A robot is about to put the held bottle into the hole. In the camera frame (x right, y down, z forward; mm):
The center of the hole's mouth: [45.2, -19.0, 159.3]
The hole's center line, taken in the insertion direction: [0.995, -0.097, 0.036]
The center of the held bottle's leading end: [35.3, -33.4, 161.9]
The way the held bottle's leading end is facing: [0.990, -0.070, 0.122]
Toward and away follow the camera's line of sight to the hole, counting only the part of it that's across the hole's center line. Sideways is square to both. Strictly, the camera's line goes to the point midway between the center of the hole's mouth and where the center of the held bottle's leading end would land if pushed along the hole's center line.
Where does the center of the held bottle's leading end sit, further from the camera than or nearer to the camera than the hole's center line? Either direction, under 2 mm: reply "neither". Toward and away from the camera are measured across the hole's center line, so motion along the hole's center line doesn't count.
further

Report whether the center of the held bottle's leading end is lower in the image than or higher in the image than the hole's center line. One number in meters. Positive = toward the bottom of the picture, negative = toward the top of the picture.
-0.0148

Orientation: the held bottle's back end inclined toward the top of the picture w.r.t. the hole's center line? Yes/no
yes

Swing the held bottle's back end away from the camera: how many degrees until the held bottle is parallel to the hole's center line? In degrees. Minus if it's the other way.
4.7
